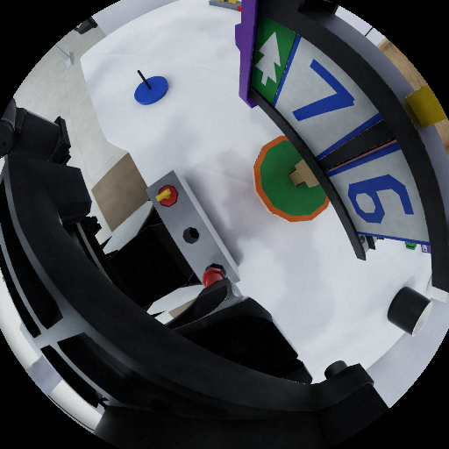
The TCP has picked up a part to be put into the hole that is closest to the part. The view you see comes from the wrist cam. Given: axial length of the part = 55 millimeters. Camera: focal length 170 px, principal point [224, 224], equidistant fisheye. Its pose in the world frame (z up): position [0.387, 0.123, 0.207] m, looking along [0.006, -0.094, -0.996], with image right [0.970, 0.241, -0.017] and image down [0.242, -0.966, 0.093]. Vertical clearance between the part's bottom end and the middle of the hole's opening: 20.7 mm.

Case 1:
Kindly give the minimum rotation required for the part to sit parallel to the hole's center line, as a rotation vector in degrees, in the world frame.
[9, -9, 0]
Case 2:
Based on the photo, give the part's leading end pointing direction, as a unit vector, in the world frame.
[-0.16, -0.16, -0.97]
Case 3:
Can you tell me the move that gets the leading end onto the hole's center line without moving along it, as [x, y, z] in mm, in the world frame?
[1.5, -4.1, 0.0]
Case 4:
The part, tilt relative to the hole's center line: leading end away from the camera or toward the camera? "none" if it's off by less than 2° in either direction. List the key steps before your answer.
Leading end at [213, 277]
10 mm back along its center line: [214, 281]
If it were straight, that would be at [212, 282]
The difference has a component of 1.6 px toward the camera
At about 1.06 px/mm, that's 1.6 / 1.06 = 1.5 mm
Its back end leans asin(1.5 / 10) = 9° that way, so its leading end points away from the camera
=> Away
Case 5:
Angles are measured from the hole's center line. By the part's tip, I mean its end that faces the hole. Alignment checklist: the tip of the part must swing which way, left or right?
right
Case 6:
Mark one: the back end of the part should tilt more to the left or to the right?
left
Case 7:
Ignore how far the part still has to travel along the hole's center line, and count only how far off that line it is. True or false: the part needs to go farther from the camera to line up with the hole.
True
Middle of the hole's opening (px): [215, 273]
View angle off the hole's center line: 22°
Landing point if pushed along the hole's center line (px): [214, 269]
